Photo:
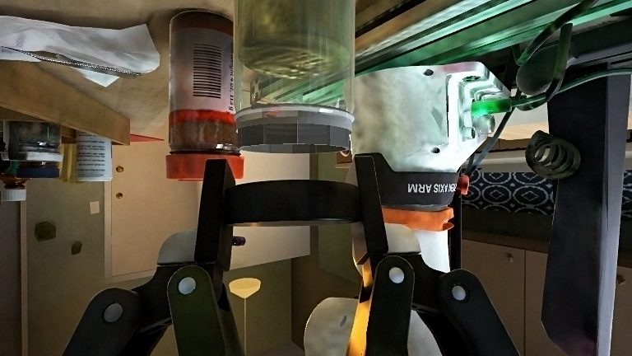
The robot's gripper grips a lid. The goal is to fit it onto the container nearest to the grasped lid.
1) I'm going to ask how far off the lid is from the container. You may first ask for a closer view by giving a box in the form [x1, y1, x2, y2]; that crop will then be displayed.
[150, 60, 390, 300]
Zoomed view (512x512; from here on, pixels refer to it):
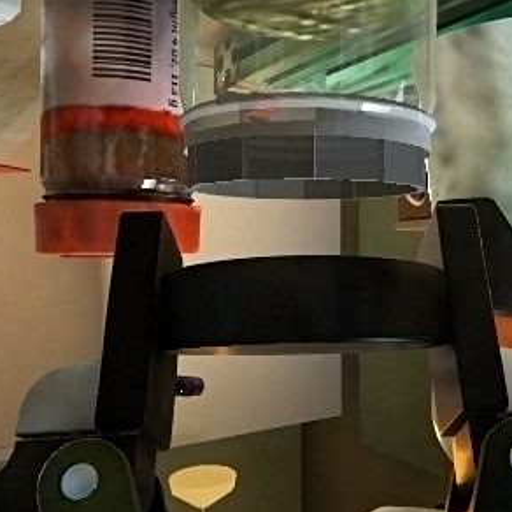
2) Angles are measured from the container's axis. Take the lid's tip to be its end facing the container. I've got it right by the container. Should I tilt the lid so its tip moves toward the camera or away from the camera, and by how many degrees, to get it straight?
Tip toward the camera, 11°
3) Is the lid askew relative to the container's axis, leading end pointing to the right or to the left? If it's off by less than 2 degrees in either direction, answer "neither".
neither
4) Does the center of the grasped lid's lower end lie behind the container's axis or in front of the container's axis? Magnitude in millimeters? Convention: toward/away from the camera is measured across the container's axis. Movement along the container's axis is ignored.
Hard to tell from this view: probably between 12.0 mm in front and 4.0 mm behind. A closer look or another angle would help.
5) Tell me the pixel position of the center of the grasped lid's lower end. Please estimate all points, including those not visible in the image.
(305, 279)
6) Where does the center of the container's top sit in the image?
(308, 190)
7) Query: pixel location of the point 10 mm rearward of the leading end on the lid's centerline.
(306, 335)
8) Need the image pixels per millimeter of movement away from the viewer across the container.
0.5
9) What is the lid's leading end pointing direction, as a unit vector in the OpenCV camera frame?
[-0.03, -0.98, 0.18]
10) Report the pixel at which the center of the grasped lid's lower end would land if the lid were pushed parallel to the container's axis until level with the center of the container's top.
(305, 188)
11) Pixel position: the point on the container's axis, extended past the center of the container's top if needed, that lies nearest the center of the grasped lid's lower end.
(308, 278)
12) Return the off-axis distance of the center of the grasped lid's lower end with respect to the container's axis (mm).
4.3 mm
